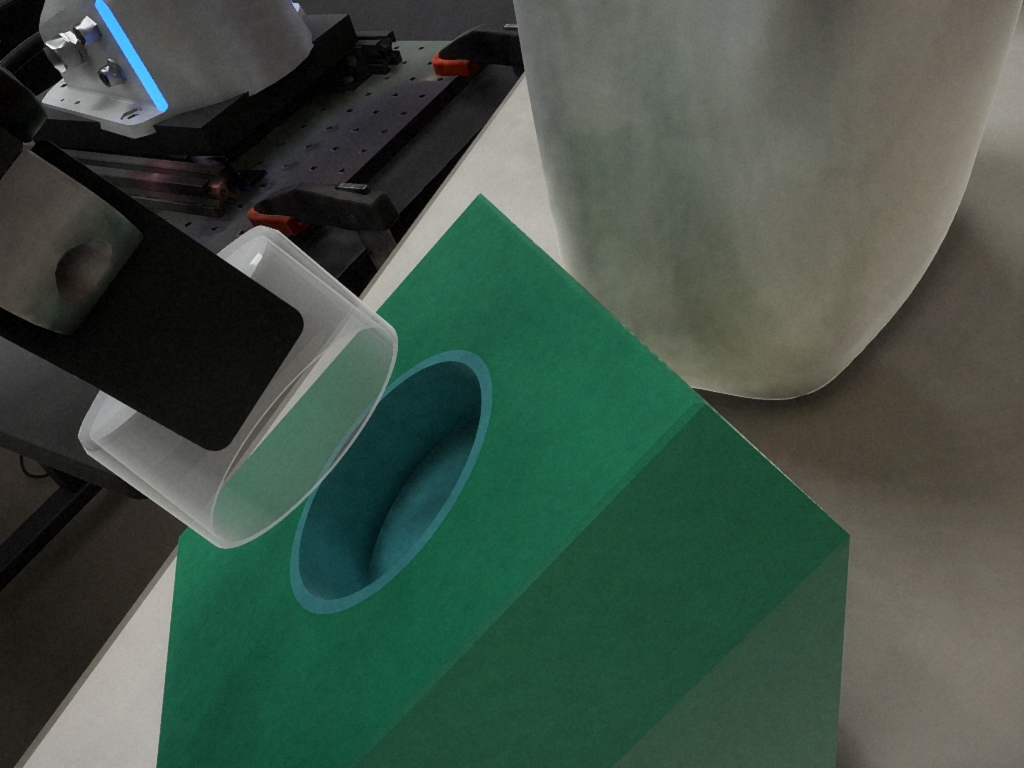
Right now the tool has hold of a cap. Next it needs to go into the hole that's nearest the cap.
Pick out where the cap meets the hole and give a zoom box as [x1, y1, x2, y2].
[40, 170, 550, 680]
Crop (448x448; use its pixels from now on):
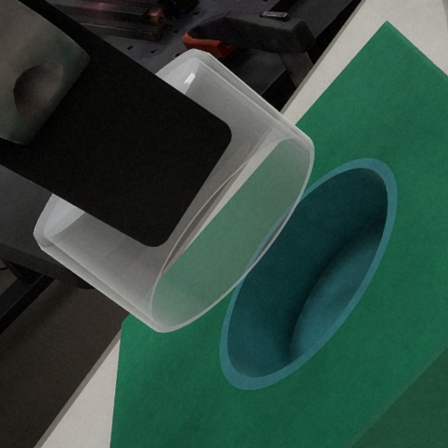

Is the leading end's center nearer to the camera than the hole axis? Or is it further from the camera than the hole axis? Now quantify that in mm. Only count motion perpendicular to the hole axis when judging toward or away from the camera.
further, 1.4 mm

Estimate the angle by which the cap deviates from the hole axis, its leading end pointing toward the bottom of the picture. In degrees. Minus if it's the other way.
4.4

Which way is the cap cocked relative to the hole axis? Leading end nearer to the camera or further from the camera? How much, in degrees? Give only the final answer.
nearer, 1.3 degrees

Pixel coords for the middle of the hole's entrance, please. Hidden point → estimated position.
[303, 266]

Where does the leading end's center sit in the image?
[230, 228]

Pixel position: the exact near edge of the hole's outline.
[353, 298]

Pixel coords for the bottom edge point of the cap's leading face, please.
[151, 327]

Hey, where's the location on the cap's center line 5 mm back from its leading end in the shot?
[209, 212]

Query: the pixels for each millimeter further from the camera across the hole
2.2

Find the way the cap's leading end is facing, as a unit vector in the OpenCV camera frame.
[0.66, 0.61, 0.45]

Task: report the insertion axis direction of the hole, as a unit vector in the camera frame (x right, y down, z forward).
[0.69, 0.54, 0.48]

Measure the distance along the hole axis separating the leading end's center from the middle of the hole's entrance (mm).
16.6 mm

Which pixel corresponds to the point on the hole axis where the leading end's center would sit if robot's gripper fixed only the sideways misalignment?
[236, 223]

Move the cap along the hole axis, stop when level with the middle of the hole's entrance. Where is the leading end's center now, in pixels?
[296, 271]

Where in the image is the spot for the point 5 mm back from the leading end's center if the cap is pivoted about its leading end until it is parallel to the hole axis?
[208, 214]
